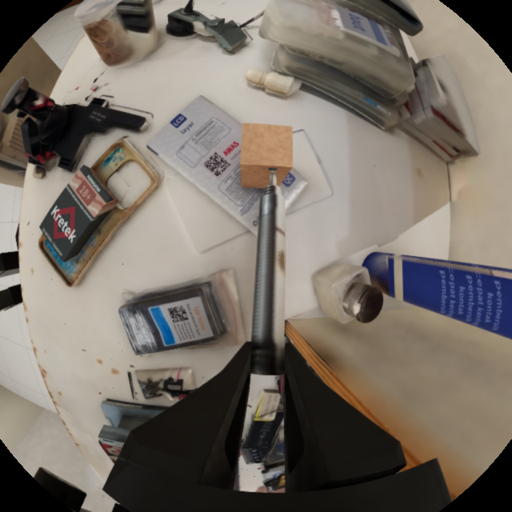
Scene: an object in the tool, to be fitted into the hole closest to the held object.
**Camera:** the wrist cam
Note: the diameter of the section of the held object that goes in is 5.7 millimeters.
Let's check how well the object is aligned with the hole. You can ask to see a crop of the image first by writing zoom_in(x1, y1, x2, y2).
zoom_in(230, 140, 330, 240)
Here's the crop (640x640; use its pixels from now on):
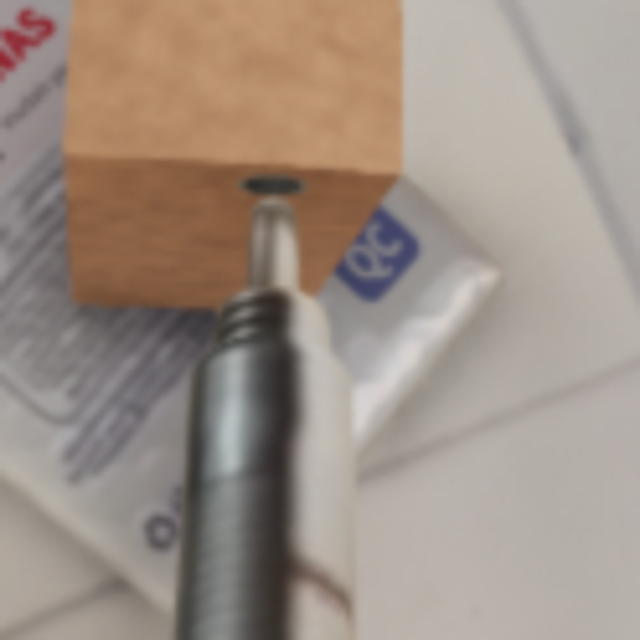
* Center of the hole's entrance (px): [272, 185]
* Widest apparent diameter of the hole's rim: 58 px
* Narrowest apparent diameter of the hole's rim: 18 px
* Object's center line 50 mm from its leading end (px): [266, 584]
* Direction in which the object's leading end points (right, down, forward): [0.06, -0.91, 0.40]
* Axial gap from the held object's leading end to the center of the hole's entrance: 4.6 mm
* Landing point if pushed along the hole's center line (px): [274, 177]
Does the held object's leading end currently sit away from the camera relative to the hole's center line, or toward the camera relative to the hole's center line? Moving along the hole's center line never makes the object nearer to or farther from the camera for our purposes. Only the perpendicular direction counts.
Toward
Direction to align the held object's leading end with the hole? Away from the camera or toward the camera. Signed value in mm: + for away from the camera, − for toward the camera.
3.3
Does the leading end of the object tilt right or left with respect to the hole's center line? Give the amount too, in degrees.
0°
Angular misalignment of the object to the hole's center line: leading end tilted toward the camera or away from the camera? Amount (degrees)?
Away, 28°
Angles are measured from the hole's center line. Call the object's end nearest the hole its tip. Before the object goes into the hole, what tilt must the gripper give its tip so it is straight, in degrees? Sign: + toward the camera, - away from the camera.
+28°
